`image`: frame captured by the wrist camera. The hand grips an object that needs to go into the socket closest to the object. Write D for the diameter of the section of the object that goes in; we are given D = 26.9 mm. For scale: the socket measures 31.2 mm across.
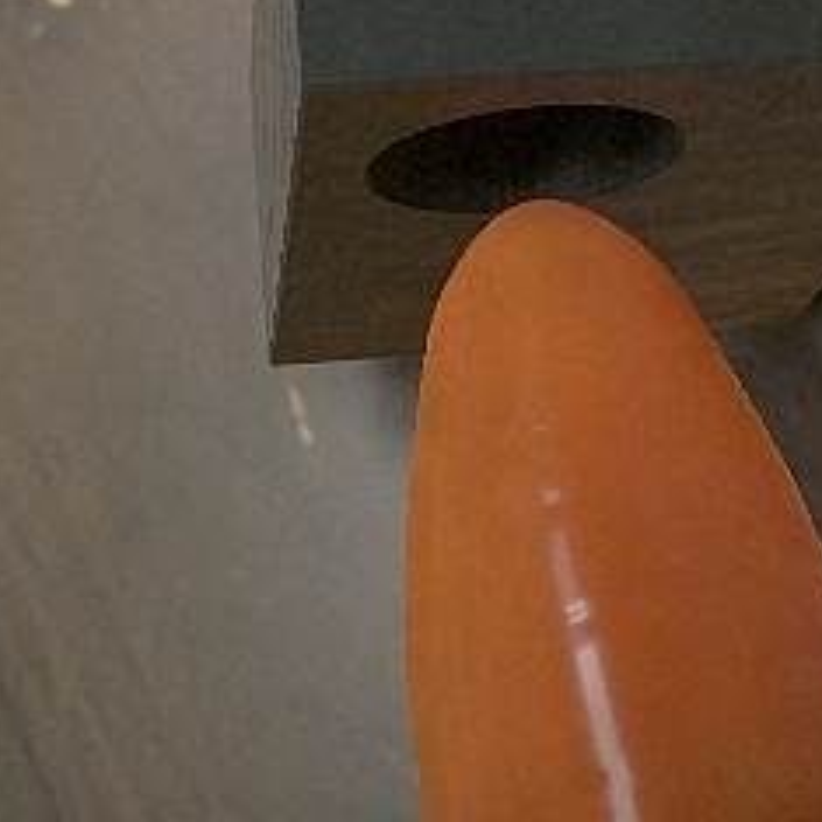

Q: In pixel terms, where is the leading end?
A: [529, 204]
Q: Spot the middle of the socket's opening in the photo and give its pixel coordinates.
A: [525, 162]
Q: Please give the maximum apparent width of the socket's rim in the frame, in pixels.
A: 324 px
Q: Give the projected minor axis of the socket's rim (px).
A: 102 px
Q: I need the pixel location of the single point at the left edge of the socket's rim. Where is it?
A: [361, 182]
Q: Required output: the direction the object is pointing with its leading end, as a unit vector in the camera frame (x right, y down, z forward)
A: [-0.20, -0.90, 0.39]
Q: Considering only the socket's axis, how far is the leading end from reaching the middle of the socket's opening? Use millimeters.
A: 5.7 mm
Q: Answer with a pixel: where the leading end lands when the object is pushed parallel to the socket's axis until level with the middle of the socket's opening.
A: [522, 146]
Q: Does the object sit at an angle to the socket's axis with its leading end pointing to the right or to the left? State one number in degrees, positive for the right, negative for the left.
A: -5
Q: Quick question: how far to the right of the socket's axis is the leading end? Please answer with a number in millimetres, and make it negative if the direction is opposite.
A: -0.1
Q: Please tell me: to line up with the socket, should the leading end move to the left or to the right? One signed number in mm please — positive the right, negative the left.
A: 0.1
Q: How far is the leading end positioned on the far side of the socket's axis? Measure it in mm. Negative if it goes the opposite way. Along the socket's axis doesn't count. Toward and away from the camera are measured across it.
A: -4.8
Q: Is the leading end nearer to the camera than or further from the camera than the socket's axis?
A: nearer
